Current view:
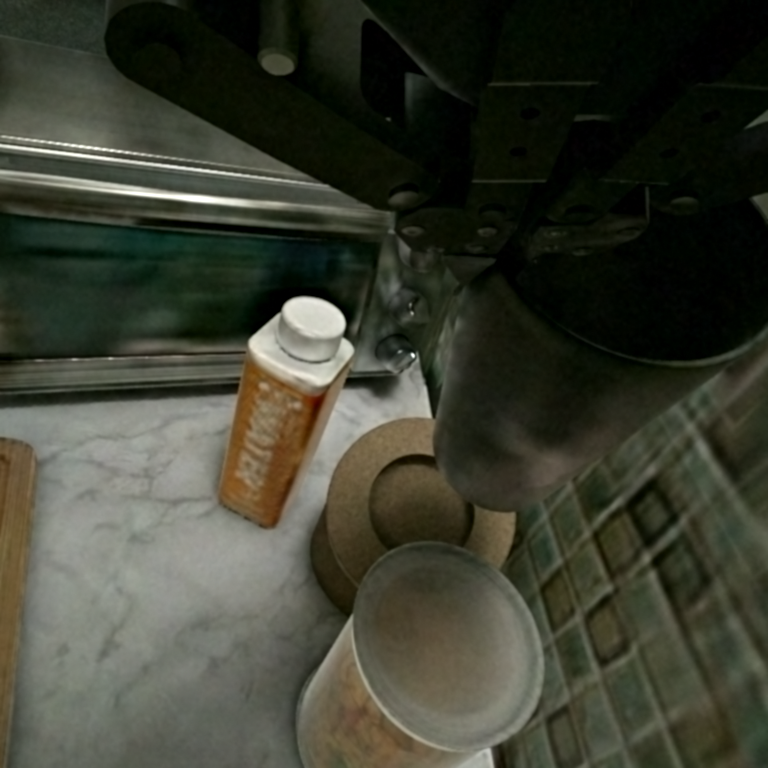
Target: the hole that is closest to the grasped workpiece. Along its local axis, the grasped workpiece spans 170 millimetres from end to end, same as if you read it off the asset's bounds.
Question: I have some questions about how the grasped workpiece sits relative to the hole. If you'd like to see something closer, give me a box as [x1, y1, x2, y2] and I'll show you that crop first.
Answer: [270, 210, 720, 660]
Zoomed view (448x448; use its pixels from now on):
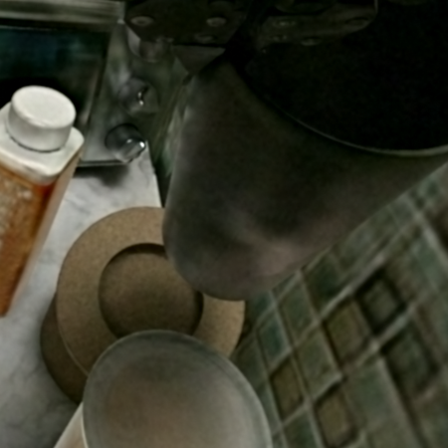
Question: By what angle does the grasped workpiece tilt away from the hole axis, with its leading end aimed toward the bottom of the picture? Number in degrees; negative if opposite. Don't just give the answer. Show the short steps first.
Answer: Leading end at [224, 237]
50 mm back along its center line: [249, 198]
If it were straight, that would be at [251, 207]
The difference has a component of 9.1 px toward the top of the picture
At about 2.02 px/mm, that's 9.1 / 2.02 = 4.5 mm
Its rear end leans asin(4.5 / 50) = 5° that way, so its leading end points toward the bottom of the picture
So: 5
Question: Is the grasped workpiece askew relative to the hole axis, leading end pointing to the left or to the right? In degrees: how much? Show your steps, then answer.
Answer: Leading end at [224, 237]
50 mm back along its center line: [249, 198]
If it were straight, that would be at [251, 207]
The difference has a component of 0.1 px to the left
At about 2.1 px/mm, that's 0.1 / 2.1 = 0.0 mm
Its rear end leans asin(0.0 / 50) = 0° that way
So: 0°
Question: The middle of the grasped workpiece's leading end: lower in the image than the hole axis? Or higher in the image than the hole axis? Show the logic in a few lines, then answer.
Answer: Leading end at [224, 237], hole at [151, 296]
Gap along the axis ≈ 103.7 mm
Pushed straight in, it lands at [188, 277]
Its miss has a component of 18.7 px toward the top of the picture
Scale that way ≈ 1.42 px/mm
Offset = 18.7 / 1.42 = 13.2 mm
So: higher
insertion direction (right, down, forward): [-0.07, 0.38, 0.92]
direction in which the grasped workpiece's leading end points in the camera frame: [-0.07, 0.46, 0.88]
